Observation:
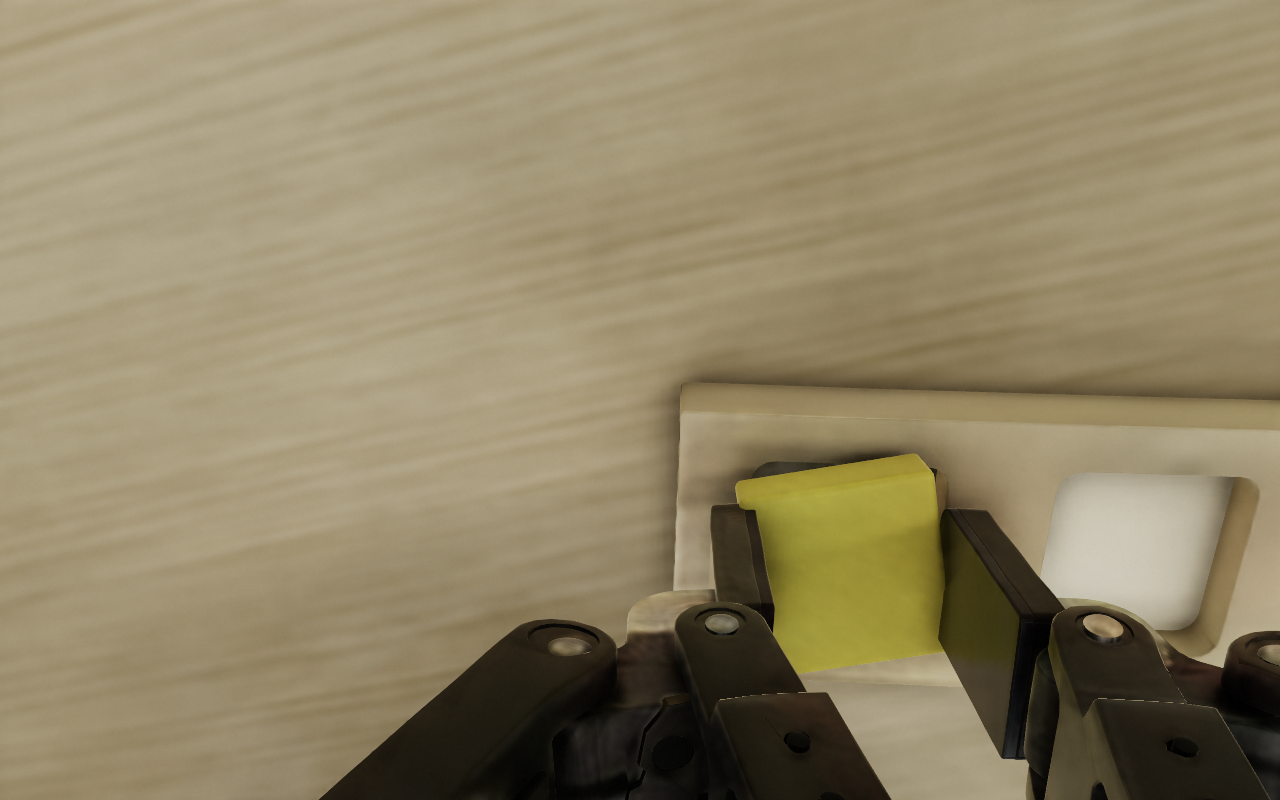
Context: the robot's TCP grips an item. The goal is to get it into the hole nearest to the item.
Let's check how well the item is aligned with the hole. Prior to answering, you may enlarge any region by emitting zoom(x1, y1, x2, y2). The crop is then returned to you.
zoom(630, 300, 1040, 710)
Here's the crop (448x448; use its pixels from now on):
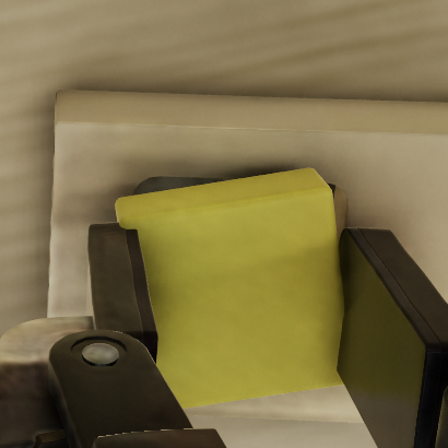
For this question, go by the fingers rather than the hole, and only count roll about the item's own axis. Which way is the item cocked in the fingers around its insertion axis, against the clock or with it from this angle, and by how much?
Against the clock, 10°
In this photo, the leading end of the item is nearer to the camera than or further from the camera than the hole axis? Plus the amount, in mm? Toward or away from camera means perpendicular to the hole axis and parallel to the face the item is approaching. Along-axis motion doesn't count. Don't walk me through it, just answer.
Nearer, 4.9 mm
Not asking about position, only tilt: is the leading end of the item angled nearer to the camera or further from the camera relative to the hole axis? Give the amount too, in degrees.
Further, 8 degrees
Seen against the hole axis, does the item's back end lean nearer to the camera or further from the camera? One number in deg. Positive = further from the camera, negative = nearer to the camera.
-8
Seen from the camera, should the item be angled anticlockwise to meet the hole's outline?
No
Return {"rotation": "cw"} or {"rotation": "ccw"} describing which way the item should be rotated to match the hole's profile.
{"rotation": "cw"}
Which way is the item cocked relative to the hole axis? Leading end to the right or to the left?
Left
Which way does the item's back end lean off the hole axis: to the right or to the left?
Right
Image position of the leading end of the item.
(226,276)
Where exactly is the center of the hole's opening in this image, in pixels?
(231,281)
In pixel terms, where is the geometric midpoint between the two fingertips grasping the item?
(231,284)
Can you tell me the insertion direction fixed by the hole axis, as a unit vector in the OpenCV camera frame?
[0.04, -0.39, 0.92]
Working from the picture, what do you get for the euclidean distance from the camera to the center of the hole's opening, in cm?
18.8 cm
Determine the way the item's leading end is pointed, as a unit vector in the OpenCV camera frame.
[0.01, -0.24, 0.97]
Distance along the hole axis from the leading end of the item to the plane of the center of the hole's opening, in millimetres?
6.0 mm
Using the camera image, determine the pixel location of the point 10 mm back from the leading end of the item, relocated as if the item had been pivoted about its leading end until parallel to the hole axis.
(235,311)
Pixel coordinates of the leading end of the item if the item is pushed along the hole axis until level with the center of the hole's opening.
(221,256)
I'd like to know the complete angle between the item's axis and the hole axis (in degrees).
9 degrees
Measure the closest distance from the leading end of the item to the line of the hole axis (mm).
4.9 mm
